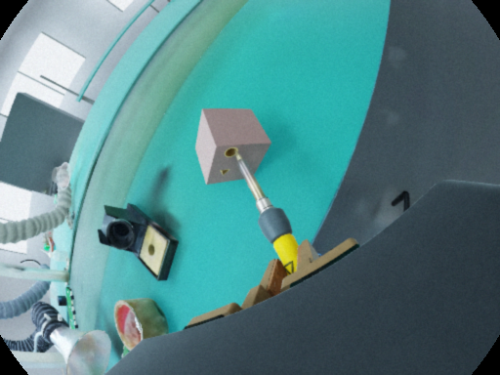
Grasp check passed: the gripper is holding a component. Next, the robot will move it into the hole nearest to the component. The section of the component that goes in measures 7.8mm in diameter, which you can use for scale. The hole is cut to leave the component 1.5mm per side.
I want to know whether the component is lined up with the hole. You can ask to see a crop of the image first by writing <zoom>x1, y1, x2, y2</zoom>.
<zoom>190, 110, 290, 210</zoom>
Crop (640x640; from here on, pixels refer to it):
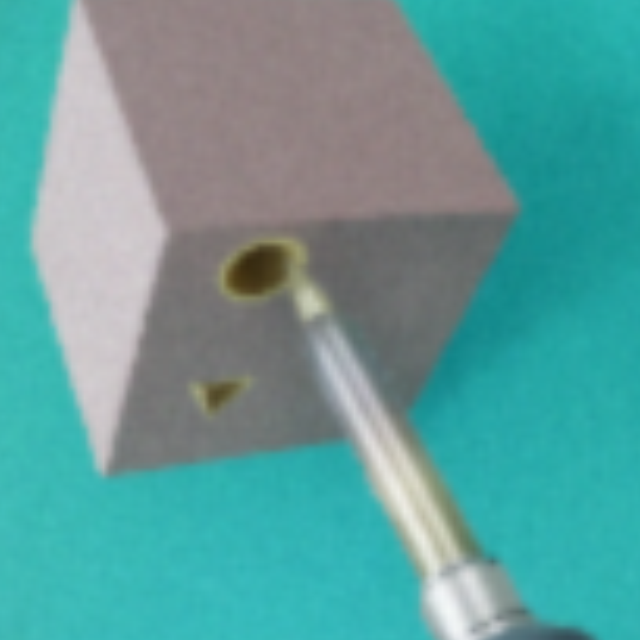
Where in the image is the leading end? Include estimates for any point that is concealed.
(286, 258)
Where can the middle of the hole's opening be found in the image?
(262, 269)
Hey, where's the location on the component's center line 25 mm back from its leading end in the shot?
(355, 385)
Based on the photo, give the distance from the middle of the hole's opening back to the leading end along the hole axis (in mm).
1.1
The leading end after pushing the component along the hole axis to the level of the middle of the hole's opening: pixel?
(284, 252)
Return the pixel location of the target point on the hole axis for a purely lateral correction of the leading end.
(264, 276)
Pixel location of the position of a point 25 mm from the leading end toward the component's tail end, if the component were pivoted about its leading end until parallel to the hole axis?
(351, 402)
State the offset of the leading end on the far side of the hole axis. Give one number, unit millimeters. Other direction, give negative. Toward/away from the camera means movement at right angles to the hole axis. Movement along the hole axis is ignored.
-1.7
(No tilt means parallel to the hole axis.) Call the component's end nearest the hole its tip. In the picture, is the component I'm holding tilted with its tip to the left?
Yes
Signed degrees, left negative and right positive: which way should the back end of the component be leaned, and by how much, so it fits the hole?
-3.0°
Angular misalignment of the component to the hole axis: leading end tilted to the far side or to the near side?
far side
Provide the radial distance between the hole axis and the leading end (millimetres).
4.1
